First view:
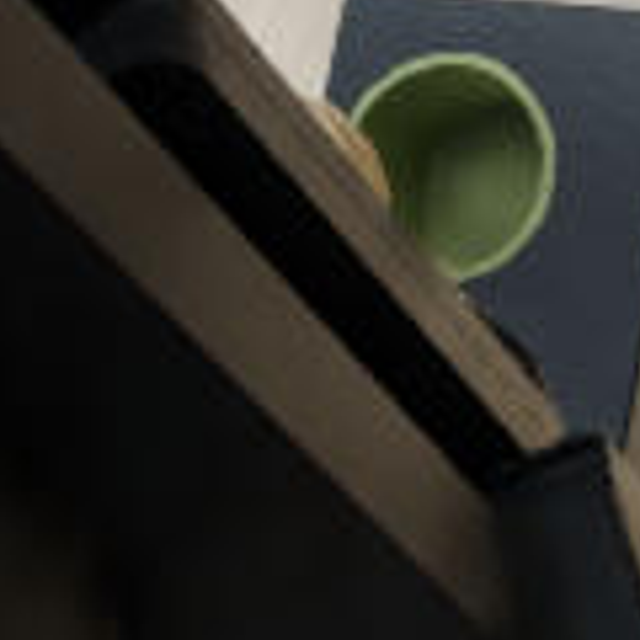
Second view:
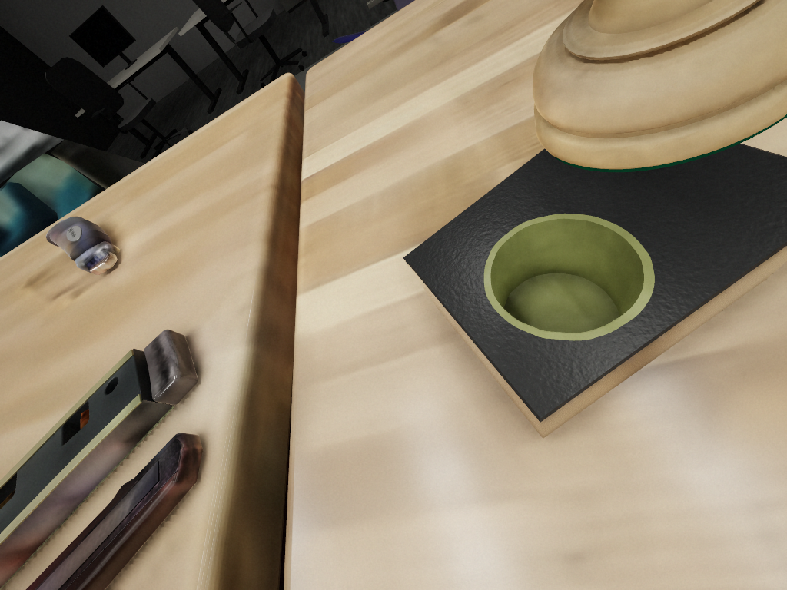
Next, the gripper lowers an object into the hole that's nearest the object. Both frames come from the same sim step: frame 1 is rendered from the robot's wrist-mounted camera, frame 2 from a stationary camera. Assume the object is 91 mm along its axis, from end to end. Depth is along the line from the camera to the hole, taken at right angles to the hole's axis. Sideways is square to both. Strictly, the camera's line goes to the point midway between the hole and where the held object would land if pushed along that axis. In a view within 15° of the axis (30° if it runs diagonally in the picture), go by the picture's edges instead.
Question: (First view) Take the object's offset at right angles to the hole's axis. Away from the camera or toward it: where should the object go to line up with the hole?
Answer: Toward it
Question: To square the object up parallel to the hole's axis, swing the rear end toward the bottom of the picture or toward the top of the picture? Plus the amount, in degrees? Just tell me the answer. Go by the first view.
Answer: Down, 6°
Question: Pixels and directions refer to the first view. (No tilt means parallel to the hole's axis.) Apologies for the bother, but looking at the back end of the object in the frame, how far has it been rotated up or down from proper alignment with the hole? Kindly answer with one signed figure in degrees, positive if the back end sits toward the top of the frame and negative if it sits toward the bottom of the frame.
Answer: +6°
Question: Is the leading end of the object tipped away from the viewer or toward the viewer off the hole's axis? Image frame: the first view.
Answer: Away
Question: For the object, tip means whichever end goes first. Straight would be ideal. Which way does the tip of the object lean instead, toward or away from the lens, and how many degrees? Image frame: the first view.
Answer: Away from the lens, 5°
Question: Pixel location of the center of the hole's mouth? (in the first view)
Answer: [440, 167]
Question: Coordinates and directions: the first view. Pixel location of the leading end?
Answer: [283, 209]
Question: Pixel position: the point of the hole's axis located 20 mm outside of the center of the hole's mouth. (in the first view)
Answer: [379, 145]
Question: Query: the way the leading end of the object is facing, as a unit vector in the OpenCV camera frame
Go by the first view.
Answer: [0.48, 0.27, 0.83]
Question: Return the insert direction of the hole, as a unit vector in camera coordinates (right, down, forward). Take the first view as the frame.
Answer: [0.58, 0.19, 0.79]
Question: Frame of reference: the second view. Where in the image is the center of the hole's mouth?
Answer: [559, 270]
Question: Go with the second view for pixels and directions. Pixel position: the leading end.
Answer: [653, 92]
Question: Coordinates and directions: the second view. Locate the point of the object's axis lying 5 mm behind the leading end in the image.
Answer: [657, 56]
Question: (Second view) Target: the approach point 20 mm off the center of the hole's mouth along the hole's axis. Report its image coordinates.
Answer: [561, 215]
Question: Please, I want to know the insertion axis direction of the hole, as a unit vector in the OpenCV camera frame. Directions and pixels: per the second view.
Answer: [0.41, 0.46, 0.79]
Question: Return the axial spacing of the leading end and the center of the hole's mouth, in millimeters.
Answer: 36.6 mm
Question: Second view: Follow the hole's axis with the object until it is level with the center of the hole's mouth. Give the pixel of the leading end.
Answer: [611, 246]
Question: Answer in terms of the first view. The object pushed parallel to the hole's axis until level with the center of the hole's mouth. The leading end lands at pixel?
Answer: [407, 242]
